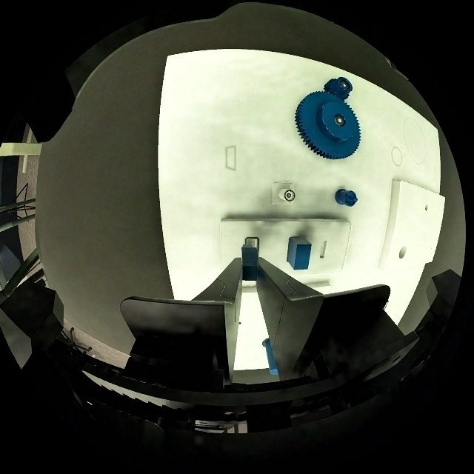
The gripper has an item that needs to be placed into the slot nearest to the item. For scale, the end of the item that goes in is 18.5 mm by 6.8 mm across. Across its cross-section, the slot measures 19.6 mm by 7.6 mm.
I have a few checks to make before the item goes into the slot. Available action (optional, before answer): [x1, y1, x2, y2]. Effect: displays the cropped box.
[200, 210, 300, 310]
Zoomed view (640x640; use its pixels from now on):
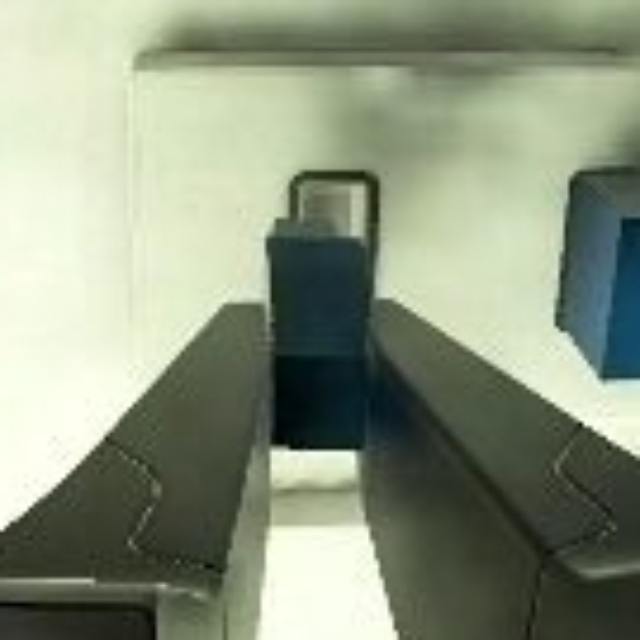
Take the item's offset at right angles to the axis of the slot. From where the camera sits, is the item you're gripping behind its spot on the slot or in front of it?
In front
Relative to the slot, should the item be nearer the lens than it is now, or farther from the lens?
Farther
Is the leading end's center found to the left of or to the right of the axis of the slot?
Left
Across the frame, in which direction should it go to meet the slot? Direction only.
right
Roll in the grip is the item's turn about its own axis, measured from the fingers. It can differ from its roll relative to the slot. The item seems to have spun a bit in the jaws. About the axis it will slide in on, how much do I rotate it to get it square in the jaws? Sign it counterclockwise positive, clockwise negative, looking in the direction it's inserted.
3°
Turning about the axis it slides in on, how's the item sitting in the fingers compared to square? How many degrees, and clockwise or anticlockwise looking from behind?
3 degrees clockwise
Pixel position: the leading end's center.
(298, 296)
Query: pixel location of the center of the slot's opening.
(332, 259)
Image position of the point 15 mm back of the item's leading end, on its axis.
(311, 354)
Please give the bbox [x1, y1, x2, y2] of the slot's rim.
[300, 184, 365, 330]
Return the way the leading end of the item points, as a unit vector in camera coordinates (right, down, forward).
[-0.03, -0.28, 0.96]
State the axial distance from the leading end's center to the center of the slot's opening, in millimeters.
14.7
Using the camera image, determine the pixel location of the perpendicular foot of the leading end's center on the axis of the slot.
(346, 309)
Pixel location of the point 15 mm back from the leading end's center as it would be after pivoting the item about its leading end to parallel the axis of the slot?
(310, 358)
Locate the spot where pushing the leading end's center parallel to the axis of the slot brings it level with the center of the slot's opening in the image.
(288, 248)
